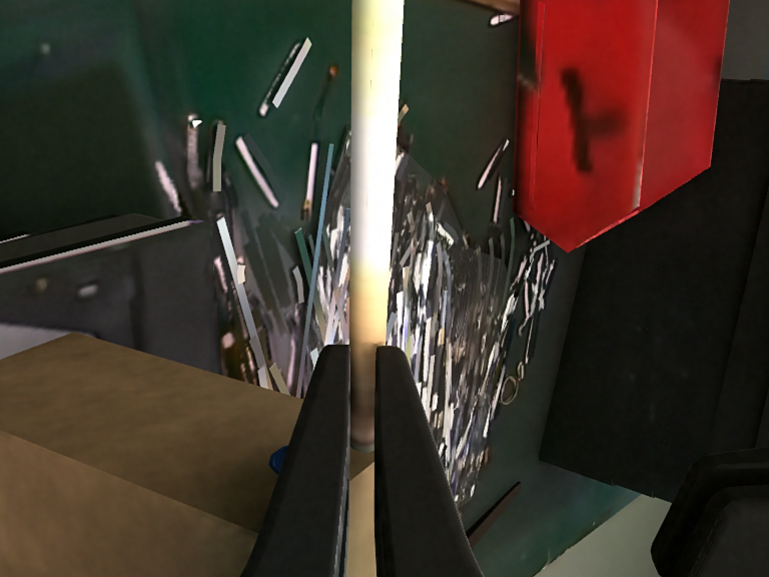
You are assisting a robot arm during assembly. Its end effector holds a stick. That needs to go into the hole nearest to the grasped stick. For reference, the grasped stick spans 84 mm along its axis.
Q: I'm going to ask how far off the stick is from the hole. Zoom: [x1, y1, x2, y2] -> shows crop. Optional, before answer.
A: [210, 160, 590, 540]
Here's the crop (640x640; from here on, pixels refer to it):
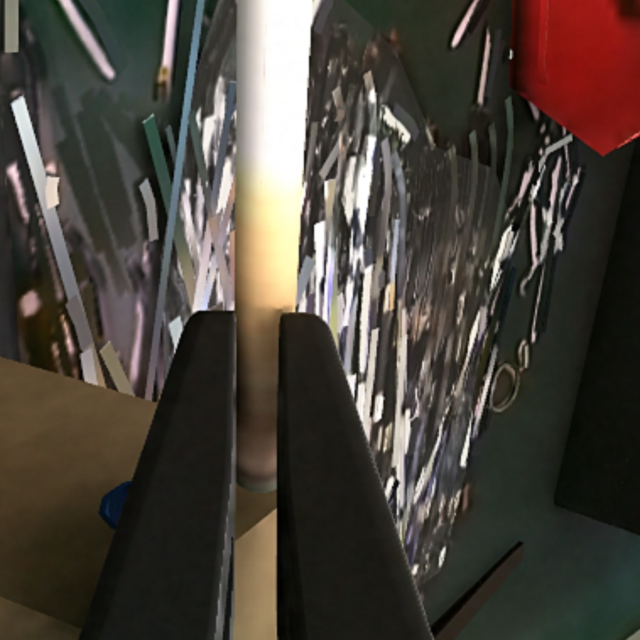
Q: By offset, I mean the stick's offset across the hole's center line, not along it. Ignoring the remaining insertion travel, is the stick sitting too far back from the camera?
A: No.
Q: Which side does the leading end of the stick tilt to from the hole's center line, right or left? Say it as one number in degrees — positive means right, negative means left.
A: 0.1
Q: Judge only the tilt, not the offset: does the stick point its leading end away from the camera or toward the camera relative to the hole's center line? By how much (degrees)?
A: 25.3° away
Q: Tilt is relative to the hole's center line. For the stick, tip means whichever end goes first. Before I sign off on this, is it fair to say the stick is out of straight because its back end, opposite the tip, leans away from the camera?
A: No
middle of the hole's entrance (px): x=163, y=505
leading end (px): x=259, y=470
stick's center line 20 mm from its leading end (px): x=264, y=311
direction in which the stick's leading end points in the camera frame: [-0.03, 0.72, 0.69]
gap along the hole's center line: 4 mm
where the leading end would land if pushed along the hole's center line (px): x=259, y=510
